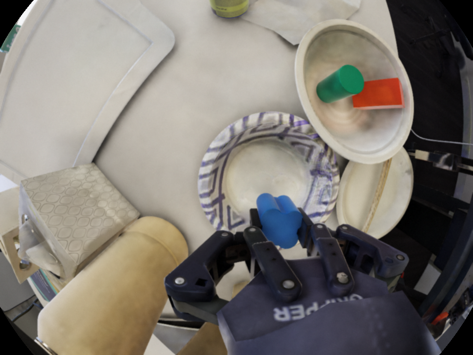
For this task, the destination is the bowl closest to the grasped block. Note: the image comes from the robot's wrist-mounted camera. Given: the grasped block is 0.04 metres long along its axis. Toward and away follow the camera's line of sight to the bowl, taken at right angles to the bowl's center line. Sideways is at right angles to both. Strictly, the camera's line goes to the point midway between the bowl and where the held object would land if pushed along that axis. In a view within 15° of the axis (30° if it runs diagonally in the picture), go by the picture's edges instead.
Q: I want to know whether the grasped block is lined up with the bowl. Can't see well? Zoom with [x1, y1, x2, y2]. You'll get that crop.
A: [130, 70, 380, 320]
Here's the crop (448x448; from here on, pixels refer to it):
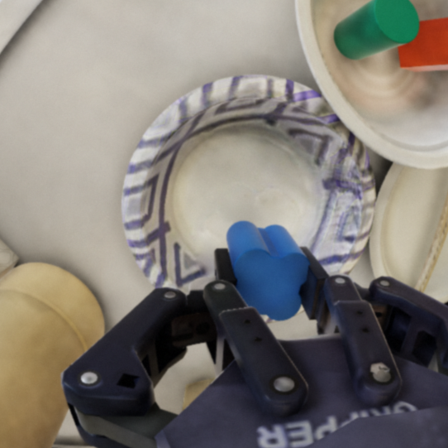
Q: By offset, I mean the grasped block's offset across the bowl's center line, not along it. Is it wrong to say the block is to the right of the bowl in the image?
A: Yes
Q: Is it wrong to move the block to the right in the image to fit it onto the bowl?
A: No
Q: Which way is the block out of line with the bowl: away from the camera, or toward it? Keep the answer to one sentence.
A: It is out of line away from the camera.
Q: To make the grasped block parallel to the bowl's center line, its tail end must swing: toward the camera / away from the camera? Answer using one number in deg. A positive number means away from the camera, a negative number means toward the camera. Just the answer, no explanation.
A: -0.8
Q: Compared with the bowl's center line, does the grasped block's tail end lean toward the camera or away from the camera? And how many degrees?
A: 0.8 degrees away
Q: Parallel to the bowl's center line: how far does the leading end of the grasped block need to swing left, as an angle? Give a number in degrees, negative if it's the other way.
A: -0.8
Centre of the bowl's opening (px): [257, 215]
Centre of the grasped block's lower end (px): [255, 253]
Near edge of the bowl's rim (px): [207, 108]
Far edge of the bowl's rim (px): [295, 304]
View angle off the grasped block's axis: 25.1 degrees
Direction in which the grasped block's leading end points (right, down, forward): [0.02, -0.22, 0.98]
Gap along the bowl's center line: 1.9 mm
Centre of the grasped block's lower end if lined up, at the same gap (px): [258, 216]
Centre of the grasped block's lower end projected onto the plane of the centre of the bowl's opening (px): [255, 251]
